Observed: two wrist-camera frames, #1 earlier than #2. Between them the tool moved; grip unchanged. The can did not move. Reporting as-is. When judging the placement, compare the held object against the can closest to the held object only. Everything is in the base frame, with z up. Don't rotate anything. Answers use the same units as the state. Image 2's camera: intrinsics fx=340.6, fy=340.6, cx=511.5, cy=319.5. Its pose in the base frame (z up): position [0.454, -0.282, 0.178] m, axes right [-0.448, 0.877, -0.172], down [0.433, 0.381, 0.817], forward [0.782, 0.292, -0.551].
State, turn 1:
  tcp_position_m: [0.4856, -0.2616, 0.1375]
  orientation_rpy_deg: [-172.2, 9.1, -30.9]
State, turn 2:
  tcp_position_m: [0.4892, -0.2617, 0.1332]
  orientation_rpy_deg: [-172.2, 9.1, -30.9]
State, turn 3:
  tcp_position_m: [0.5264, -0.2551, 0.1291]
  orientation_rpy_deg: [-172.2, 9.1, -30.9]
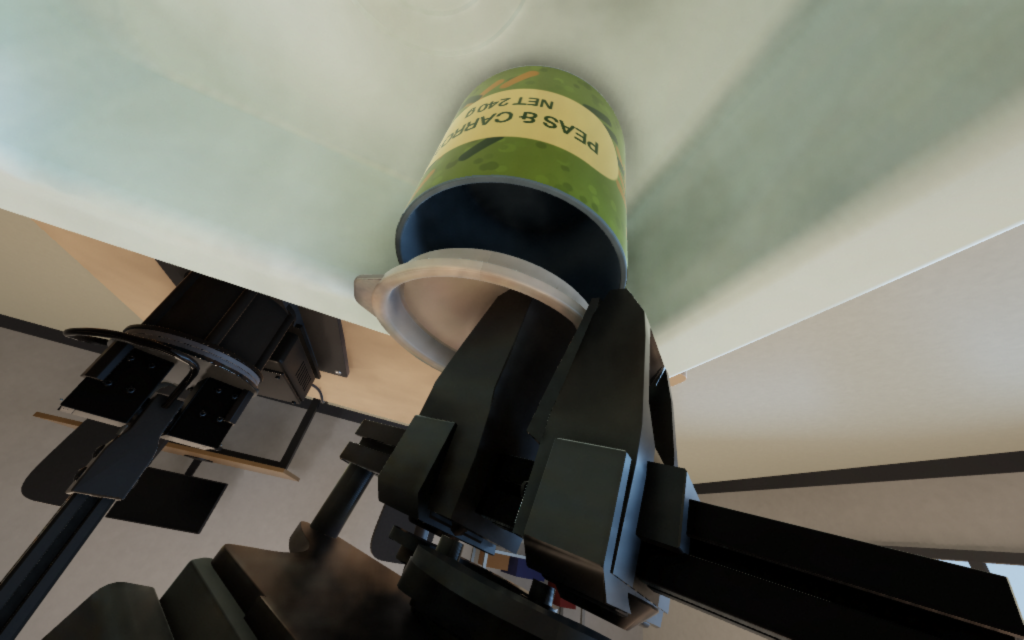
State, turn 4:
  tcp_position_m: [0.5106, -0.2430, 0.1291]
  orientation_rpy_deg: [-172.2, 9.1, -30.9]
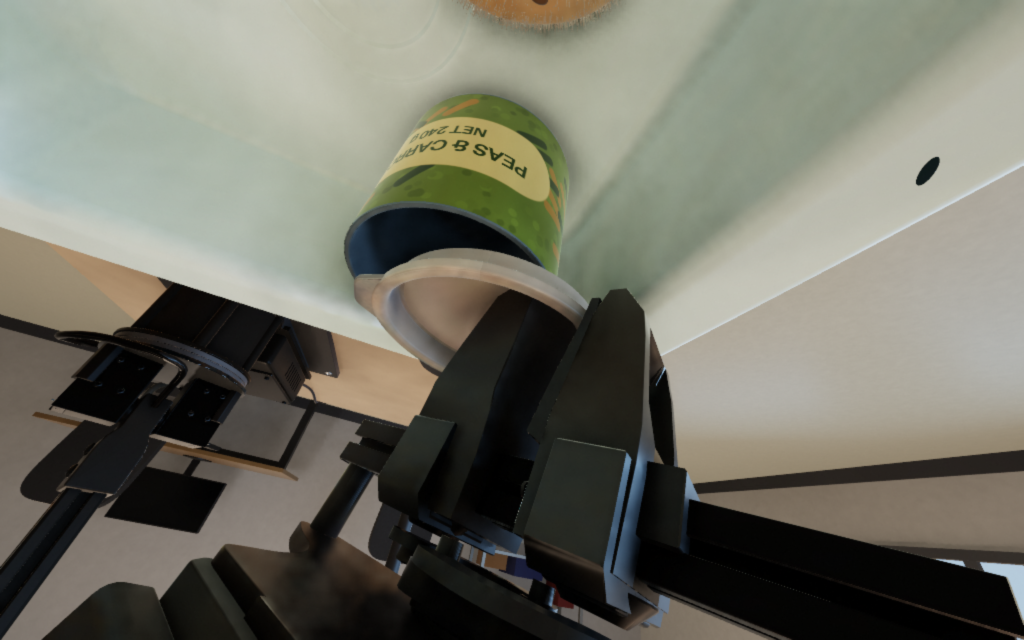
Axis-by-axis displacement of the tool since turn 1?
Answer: [0.0250, 0.0186, -0.0084]

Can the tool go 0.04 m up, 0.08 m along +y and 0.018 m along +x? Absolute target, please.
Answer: [0.5286, -0.1630, 0.1691]
